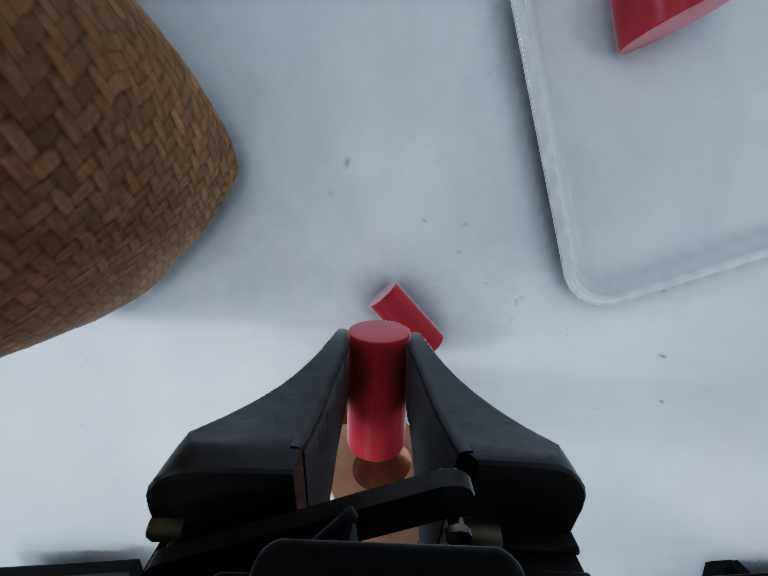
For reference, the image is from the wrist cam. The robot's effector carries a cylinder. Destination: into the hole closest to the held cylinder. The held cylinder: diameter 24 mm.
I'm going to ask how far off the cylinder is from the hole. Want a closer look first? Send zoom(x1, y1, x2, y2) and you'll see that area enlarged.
zoom(250, 270, 510, 530)
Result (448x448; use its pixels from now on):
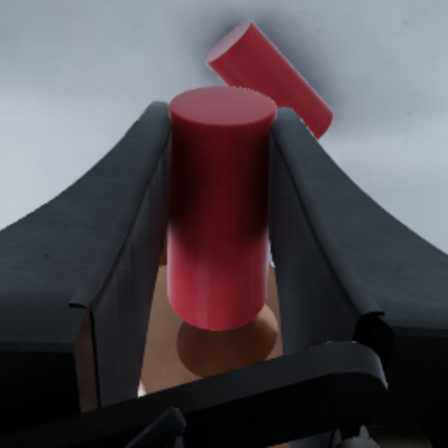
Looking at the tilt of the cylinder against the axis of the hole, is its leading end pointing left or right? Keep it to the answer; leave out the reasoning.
left
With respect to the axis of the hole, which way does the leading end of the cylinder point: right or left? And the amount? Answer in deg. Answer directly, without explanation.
left, 11°
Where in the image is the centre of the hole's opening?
(226,333)
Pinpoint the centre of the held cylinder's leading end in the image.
(217,291)
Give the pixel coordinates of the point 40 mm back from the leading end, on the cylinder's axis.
(221,140)
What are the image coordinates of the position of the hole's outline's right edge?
(276,320)
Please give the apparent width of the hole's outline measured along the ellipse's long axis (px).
104 px
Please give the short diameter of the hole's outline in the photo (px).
82 px
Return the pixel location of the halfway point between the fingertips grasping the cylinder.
(221,140)
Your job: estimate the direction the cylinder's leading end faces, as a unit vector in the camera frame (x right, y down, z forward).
[-0.03, 0.97, 0.23]
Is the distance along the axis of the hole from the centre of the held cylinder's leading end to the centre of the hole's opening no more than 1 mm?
no
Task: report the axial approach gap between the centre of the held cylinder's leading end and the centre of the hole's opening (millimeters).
14.1 mm
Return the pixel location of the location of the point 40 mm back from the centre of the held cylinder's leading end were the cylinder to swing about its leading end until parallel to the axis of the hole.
(188,142)
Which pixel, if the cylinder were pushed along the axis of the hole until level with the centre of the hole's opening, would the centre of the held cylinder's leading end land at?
(226,338)
